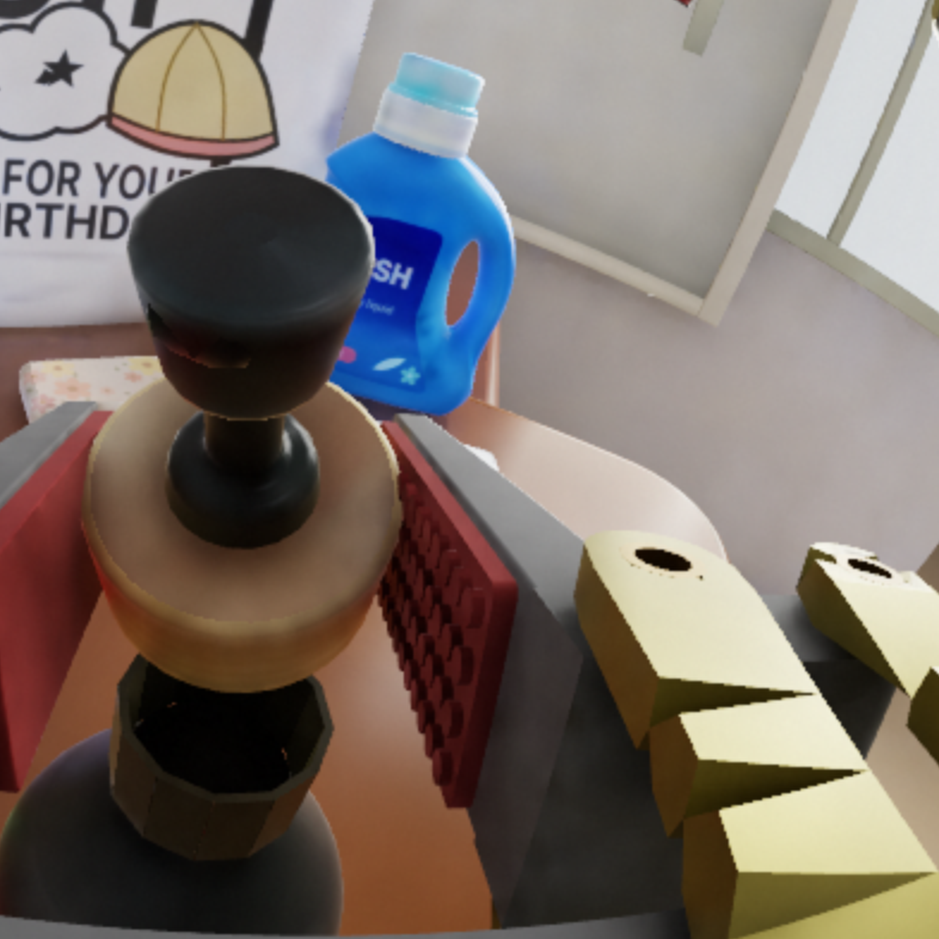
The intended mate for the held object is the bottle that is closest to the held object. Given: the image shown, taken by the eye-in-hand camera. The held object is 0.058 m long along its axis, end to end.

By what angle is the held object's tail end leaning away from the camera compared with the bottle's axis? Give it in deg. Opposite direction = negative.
-23
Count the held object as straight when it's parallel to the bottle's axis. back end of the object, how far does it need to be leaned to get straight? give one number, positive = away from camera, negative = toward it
+23°
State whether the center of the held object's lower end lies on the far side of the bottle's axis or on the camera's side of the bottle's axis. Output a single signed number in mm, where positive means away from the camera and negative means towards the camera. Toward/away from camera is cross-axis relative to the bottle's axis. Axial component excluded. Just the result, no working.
+11.0
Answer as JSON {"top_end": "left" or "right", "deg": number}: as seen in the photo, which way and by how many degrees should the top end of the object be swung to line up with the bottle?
{"top_end": "right", "deg": 5}
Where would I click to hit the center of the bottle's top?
(226, 707)
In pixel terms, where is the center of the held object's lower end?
(239, 564)
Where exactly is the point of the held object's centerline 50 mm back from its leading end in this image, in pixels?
(249, 301)
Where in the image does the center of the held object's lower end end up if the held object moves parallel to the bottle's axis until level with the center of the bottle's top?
(217, 645)
